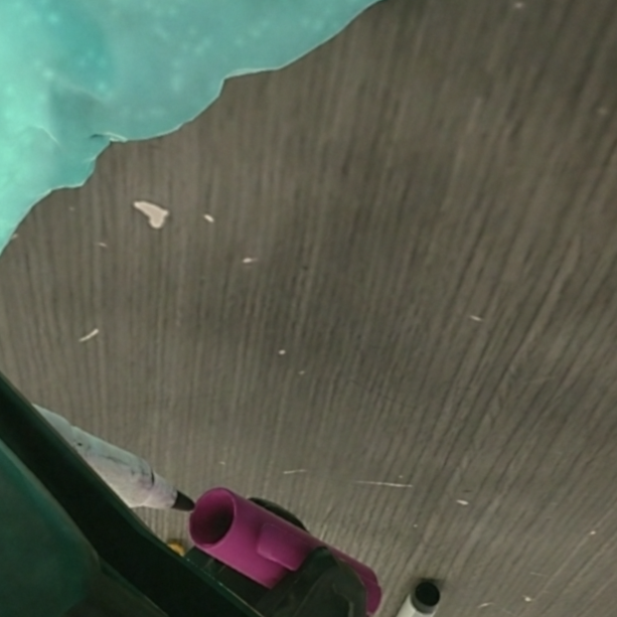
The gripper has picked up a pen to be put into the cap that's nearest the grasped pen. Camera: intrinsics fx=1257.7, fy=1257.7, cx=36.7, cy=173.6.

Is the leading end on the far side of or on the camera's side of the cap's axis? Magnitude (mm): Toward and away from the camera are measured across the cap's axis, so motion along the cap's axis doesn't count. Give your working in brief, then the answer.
Leading end at (193, 507), cap at (212, 517)
Gap along the axis ≈ 1.5 mm
Pushed straight in, it lands at (198, 510)
Its miss has a component of 15.0 px away from the camera
Scale that way ≈ 4.23 px/mm
Offset = 15.0 / 4.23 = 3.5 mm
=> 3.5 mm to the far side

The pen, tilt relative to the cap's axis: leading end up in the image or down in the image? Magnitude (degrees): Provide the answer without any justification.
5° up

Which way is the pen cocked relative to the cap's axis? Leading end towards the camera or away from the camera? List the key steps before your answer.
Leading end at (193, 507)
20 mm back along its center line: (118, 476)
If it were straight, that would be at (111, 461)
The difference has a component of 11.6 px towards the camera
At about 4.01 px/mm, that's 11.6 / 4.01 = 2.9 mm
Its rear end leans asin(2.9 / 20) = 8° that way, so its leading end points away from the camera
=> Away

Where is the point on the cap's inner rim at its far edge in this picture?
(195, 507)

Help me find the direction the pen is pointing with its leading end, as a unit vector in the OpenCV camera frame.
[0.67, 0.41, 0.62]

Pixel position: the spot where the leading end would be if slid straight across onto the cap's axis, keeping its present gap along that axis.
(206, 514)

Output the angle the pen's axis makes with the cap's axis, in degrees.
9
